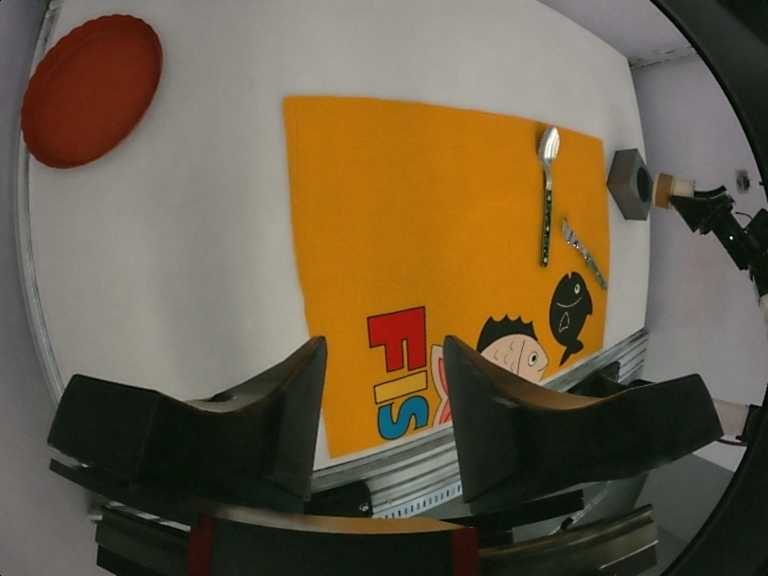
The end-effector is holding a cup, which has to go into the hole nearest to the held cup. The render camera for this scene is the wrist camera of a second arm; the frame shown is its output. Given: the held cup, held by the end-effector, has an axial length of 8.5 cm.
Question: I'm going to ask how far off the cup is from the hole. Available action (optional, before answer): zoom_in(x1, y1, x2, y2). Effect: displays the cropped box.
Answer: zoom_in(610, 140, 710, 240)
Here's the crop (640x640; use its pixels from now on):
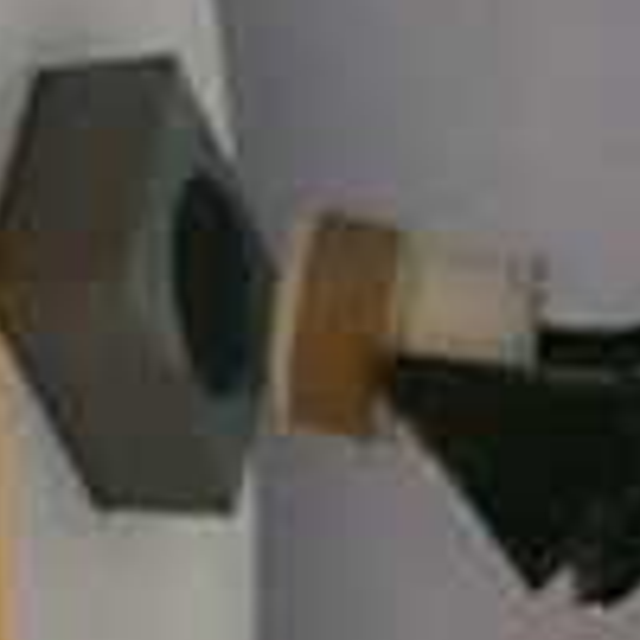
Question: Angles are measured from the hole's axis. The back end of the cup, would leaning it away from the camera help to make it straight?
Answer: No
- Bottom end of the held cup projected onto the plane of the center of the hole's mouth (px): (223, 309)
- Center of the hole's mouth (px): (214, 285)
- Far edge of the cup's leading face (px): (299, 302)
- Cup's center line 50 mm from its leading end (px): (430, 349)
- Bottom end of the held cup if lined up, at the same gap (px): (277, 283)
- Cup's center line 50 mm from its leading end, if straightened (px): (426, 306)
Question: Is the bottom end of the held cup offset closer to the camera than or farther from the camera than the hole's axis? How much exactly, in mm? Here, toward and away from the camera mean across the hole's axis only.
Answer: Hard to tell from this view: somewhere between 15.0 mm closer and 10.0 mm farther. I'd look again from closer, or from another side.
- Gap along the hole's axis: 23.4 mm
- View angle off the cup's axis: 82.0 degrees
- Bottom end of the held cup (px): (286, 308)
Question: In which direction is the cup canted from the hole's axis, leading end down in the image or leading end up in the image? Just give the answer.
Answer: Up
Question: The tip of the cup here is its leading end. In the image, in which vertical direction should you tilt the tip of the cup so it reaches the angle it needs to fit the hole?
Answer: Down
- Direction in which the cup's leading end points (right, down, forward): [-0.59, -0.35, 0.73]
